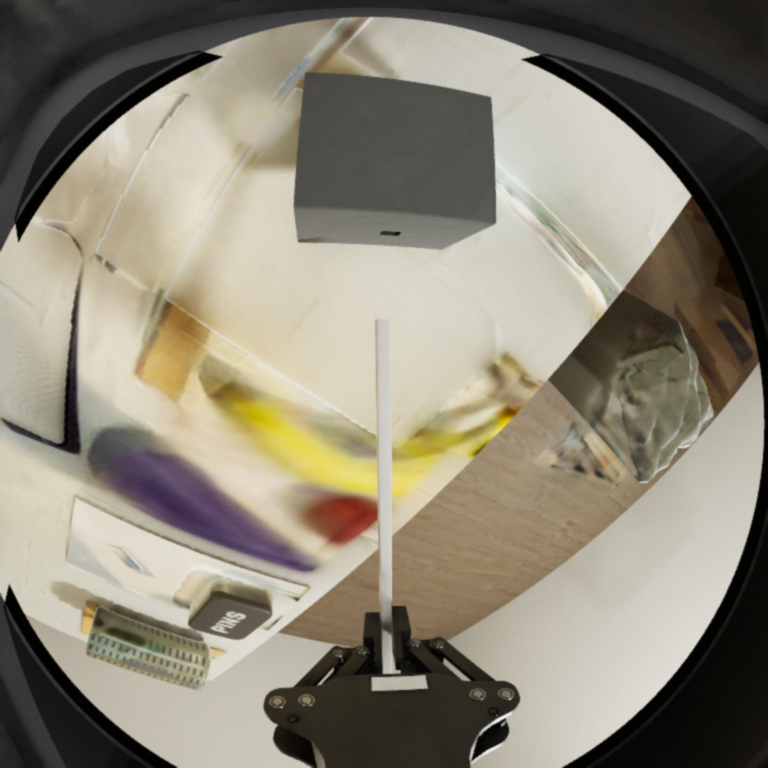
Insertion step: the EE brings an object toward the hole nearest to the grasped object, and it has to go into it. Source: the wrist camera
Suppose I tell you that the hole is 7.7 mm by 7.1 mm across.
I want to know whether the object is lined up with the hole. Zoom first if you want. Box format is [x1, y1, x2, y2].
[310, 200, 570, 460]
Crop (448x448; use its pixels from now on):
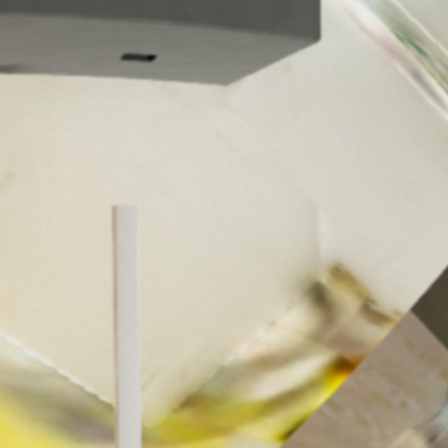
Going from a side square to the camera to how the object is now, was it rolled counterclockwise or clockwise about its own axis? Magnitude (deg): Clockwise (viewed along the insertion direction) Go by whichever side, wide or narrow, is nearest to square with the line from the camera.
Hard to tell from this view: probably between 30 degrees clockwise and 3 degrees counterclockwise. A closer look or another angle would help.
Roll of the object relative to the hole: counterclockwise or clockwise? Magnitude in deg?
Can't tell exactly from this view: somewhere between 7 degrees clockwise and 25 degrees counterclockwise. A closer look or another angle would help.
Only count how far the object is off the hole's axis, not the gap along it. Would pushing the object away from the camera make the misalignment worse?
No
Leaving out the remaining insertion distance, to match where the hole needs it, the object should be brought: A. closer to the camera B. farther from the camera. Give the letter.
B
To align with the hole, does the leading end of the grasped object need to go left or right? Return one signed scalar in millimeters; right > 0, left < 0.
+2.1
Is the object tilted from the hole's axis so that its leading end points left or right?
Left
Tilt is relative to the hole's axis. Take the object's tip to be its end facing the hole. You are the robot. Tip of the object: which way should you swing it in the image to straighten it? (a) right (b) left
a
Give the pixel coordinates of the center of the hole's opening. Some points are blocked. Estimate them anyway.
(138,57)
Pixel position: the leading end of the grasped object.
(125,205)
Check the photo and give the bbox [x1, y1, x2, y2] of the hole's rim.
[118, 53, 158, 61]
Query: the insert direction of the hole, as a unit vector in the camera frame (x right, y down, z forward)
[0.02, -0.99, -0.15]
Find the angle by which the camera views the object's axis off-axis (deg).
90 degrees
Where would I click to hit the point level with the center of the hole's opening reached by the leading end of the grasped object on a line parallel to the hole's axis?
(128,50)
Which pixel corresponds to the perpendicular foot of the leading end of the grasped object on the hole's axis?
(134,205)
